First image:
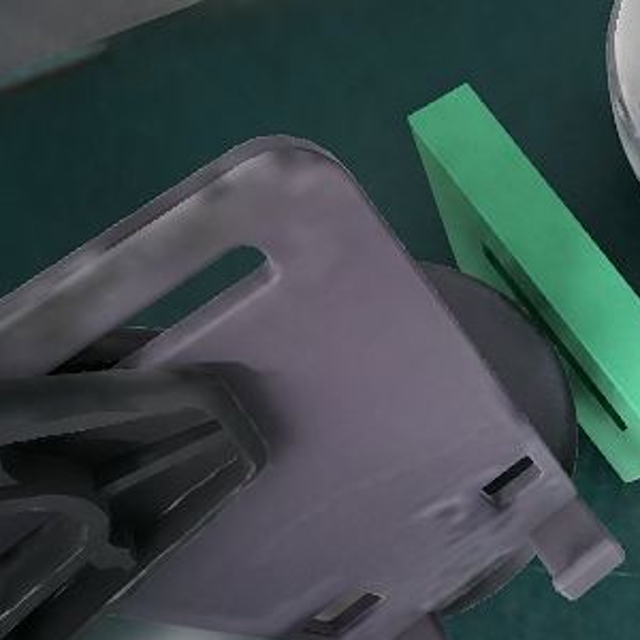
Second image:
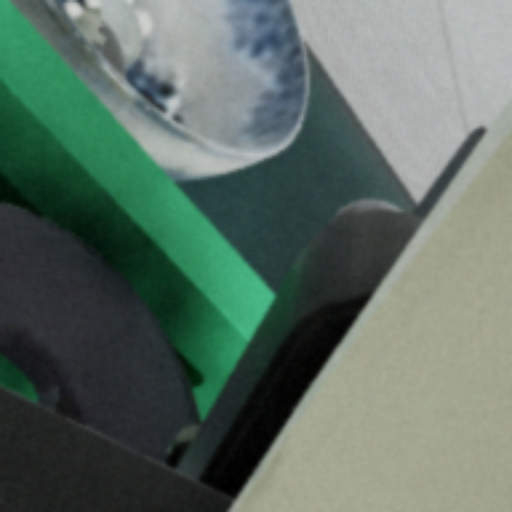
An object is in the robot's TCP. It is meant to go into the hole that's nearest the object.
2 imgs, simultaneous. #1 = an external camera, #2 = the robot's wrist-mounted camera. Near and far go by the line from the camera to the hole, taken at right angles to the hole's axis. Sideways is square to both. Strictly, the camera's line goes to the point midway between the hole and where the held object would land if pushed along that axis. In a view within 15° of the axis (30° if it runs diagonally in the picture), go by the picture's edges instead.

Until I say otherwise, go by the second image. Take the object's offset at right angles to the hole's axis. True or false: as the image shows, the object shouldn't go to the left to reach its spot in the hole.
False
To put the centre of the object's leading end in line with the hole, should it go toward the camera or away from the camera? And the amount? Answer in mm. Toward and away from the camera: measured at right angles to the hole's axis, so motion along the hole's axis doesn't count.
away, 8.2 mm
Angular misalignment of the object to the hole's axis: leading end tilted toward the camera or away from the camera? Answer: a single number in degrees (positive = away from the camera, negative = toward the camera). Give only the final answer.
-3.7
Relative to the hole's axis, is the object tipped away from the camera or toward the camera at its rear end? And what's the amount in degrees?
away, 3.7°
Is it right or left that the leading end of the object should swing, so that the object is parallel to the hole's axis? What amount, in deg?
left, 1.0°
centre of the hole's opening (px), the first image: [552, 336]
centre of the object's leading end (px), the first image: [541, 331]
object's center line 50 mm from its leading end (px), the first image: [372, 456]
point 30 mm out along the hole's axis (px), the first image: [457, 403]
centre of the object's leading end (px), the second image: [112, 278]
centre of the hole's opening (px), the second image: [88, 287]
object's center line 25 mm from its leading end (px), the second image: [59, 371]
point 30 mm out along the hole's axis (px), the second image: [30, 393]
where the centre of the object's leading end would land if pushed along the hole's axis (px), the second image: [117, 268]
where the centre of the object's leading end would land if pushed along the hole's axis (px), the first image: [552, 323]
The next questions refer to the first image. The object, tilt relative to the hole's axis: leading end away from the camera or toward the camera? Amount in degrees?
toward, 3.6°
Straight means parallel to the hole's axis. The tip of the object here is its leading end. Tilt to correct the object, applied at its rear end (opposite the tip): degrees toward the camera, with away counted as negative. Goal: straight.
3.6°
